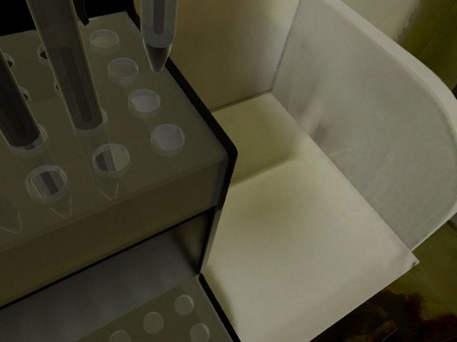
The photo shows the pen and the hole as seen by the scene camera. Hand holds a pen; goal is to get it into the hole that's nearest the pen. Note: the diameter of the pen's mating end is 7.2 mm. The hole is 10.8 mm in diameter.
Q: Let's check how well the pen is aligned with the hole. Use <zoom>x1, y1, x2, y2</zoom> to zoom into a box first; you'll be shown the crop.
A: <zoom>60, 0, 240, 180</zoom>
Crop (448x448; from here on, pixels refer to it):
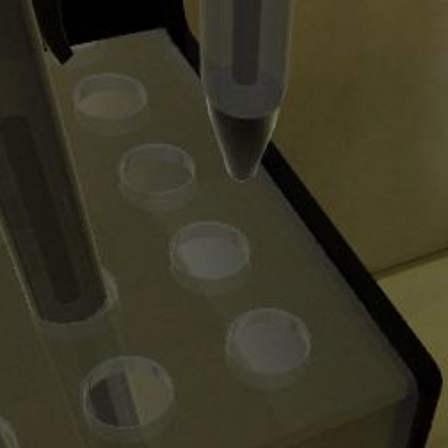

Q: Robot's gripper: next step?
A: Swing the pen's upper end 7 deg away from the viewer, pivoting on its lower end. Move the pen 4.8 mm to the left. Then guide it straight in.
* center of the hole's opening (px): (209, 249)
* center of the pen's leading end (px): (241, 175)
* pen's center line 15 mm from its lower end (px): (244, 90)
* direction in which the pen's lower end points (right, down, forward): [-0.19, 0.47, 0.86]
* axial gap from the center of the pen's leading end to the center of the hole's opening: 13.5 mm
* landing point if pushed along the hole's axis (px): (242, 245)
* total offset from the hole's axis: 4.9 mm
